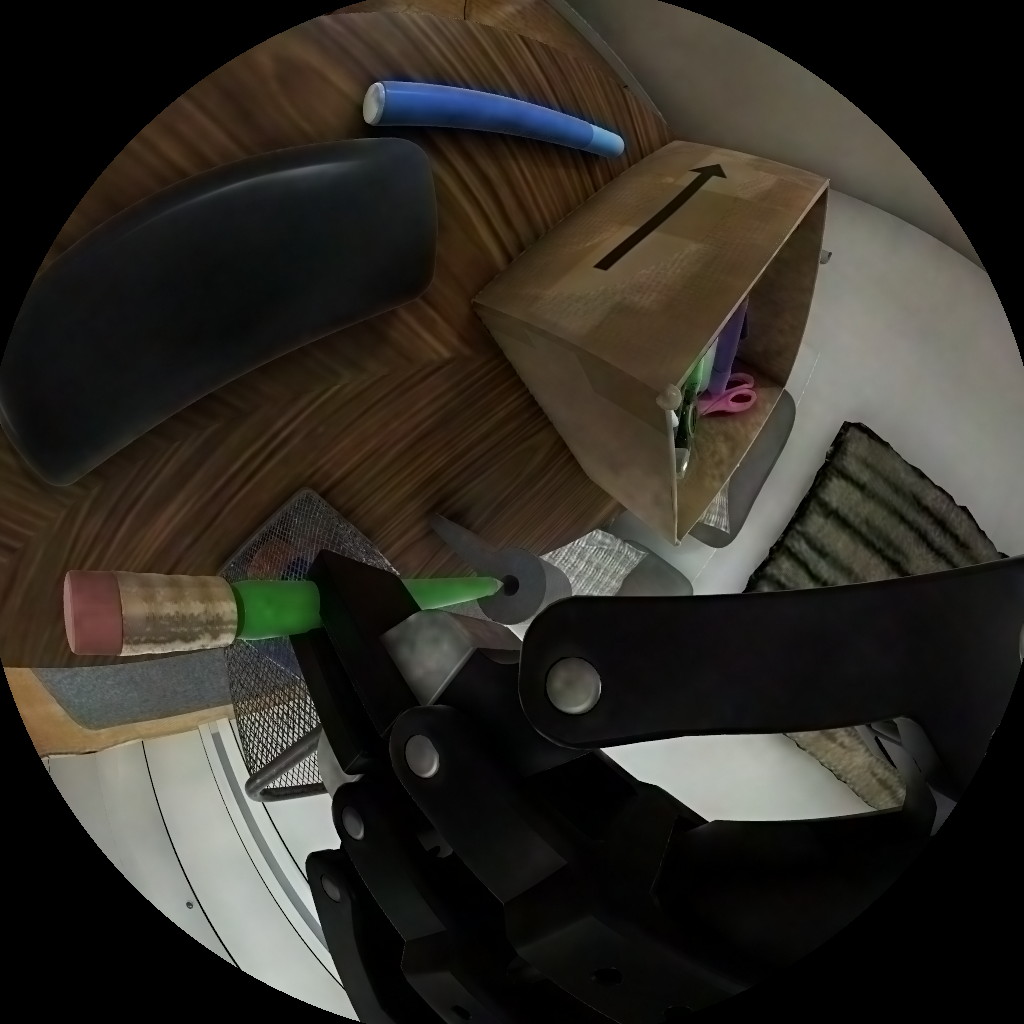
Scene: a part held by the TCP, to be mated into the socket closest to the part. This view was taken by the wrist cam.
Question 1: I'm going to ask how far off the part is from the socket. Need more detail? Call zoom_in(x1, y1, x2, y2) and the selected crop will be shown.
zoom_in(450, 540, 550, 640)
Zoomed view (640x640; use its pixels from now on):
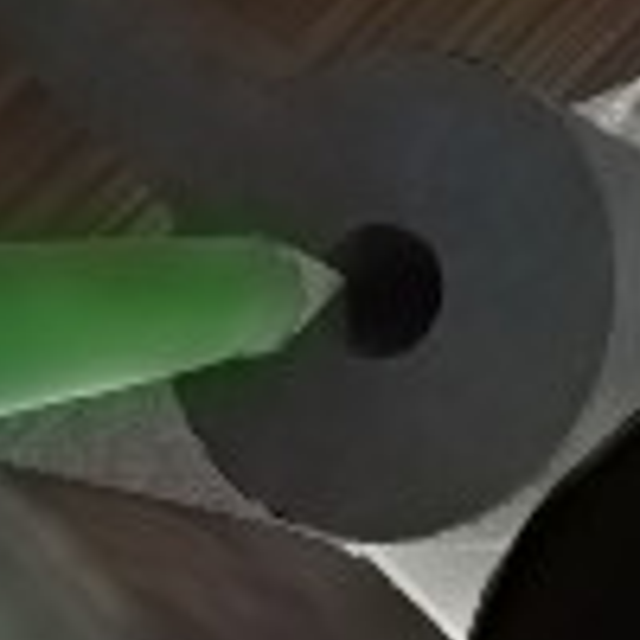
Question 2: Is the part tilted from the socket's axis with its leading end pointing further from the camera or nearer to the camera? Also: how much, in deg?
further, 12 degrees
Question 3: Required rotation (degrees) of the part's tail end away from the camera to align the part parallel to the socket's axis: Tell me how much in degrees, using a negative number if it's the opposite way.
12
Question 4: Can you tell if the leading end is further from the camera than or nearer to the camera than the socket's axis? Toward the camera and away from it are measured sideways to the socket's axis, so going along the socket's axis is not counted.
further
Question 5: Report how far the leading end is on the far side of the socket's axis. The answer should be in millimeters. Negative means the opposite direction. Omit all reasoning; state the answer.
2.8
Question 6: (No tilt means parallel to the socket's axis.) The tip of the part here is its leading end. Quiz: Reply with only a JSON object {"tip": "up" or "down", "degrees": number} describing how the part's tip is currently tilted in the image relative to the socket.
{"tip": "up", "degrees": 6}
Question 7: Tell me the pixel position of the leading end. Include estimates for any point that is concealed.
(335, 280)
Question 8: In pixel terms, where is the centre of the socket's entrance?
(378, 291)
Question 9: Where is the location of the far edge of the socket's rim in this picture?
(318, 273)
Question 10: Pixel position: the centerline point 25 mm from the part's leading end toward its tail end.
(247, 293)
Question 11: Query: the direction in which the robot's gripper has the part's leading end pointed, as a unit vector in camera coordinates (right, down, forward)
[0.23, 0.15, 0.96]
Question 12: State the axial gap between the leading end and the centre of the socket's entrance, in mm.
2.6 mm
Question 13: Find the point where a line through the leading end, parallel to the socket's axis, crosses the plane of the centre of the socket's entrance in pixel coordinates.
(348, 284)
